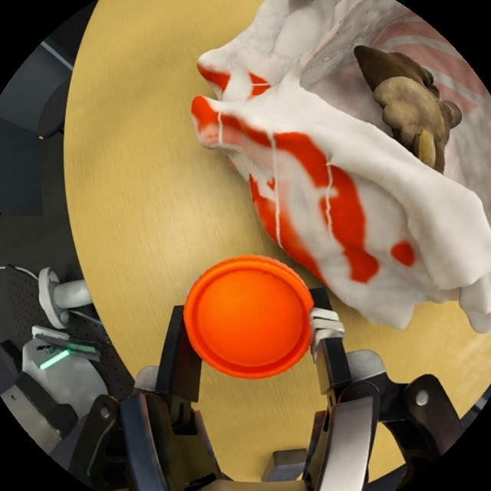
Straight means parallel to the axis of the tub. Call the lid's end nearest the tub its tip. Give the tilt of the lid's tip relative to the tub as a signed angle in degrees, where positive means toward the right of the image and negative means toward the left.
+7°
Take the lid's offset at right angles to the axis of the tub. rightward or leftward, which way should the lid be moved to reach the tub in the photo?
leftward
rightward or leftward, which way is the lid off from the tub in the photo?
rightward
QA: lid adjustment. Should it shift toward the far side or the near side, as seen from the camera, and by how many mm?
Far side, 8 mm
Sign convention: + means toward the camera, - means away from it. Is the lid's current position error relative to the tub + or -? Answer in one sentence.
The error is +.
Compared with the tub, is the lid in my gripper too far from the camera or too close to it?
It's too close to the camera.
